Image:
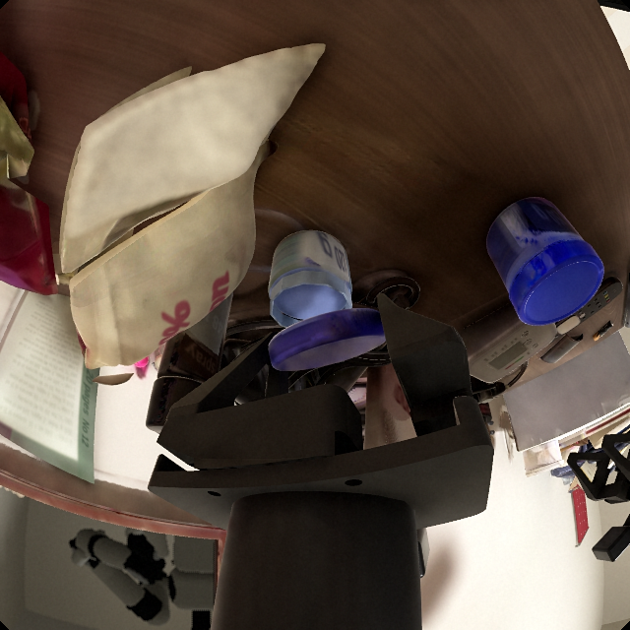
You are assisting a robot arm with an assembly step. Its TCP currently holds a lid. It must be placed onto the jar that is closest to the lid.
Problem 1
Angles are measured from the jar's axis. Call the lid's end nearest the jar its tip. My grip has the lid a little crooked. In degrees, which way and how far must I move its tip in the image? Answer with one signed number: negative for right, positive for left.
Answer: -13°

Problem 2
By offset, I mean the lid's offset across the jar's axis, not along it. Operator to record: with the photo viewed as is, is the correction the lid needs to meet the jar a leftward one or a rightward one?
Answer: Leftward

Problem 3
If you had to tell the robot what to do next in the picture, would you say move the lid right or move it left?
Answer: I'd say move it left.

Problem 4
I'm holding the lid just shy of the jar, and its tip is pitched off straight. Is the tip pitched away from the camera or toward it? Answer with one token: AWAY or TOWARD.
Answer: TOWARD

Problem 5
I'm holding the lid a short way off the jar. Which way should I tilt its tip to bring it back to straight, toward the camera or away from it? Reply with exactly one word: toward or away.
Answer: away

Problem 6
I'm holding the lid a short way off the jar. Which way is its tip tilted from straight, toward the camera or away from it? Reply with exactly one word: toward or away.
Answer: toward

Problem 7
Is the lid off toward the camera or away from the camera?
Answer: toward the camera
